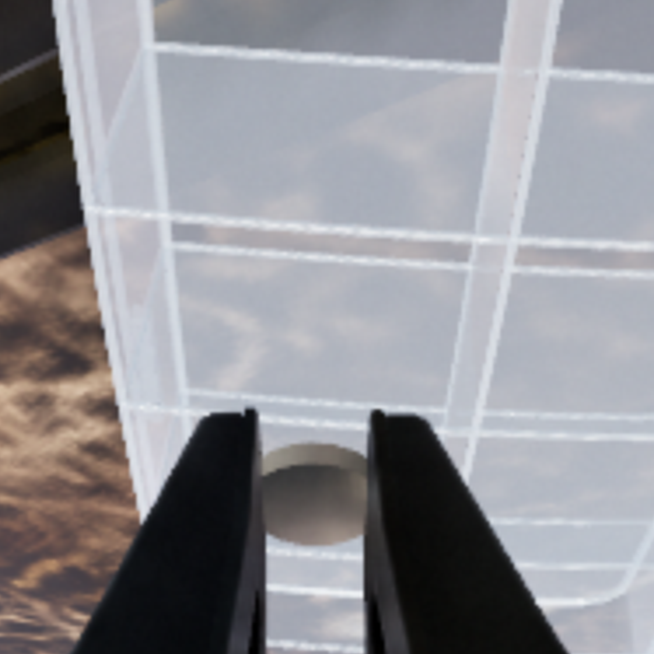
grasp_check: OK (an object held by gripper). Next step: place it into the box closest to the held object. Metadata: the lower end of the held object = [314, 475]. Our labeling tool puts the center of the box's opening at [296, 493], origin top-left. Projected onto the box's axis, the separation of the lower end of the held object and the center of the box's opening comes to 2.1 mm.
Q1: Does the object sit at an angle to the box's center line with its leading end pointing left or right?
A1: left
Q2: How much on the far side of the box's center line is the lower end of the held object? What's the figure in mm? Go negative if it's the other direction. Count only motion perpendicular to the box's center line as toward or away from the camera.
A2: -7
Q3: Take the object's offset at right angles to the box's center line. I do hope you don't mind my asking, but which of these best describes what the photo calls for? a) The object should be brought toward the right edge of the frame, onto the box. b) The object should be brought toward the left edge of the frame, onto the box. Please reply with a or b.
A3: b
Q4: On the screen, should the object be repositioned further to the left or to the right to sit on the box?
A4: It should be repositioned further to the left.
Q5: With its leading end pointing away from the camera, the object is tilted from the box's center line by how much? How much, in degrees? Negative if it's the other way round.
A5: 8
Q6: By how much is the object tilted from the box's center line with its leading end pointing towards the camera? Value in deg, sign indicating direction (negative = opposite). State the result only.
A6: -8
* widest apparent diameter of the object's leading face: 134 px
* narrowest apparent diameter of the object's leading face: 83 px
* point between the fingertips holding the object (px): [312, 459]
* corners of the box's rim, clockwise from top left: [127, 407], [469, 434], [442, 561], [151, 537]
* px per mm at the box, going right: 10.6
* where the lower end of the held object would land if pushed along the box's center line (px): [316, 456]
